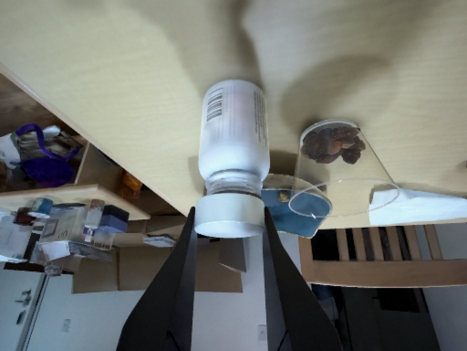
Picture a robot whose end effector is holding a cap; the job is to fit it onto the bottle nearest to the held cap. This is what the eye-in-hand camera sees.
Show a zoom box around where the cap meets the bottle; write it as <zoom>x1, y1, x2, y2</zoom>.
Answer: <zoom>170, 130, 300, 260</zoom>
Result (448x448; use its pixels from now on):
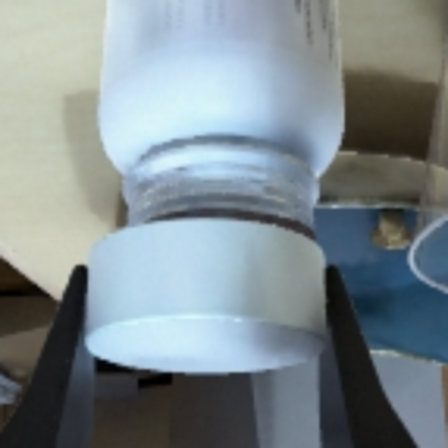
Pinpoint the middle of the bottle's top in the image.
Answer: [221, 249]
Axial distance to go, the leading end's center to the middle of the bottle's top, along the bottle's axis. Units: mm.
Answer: 3 mm
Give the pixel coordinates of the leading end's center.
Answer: [206, 259]
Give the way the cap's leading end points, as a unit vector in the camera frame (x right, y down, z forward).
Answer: [0.00, -0.91, 0.42]
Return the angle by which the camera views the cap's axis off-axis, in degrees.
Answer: 72
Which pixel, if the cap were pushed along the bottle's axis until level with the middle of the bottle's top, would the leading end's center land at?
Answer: [206, 246]
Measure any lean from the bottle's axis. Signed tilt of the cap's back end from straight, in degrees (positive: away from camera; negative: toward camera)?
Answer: +2°
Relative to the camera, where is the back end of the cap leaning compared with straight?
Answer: Away from the camera
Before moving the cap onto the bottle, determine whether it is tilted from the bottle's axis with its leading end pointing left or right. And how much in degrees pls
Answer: 0°
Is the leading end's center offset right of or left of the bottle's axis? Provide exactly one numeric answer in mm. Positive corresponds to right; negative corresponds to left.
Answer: -3
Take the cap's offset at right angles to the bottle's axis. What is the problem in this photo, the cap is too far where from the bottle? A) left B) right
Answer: A
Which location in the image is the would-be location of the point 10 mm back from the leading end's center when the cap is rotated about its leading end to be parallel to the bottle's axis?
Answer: [205, 311]
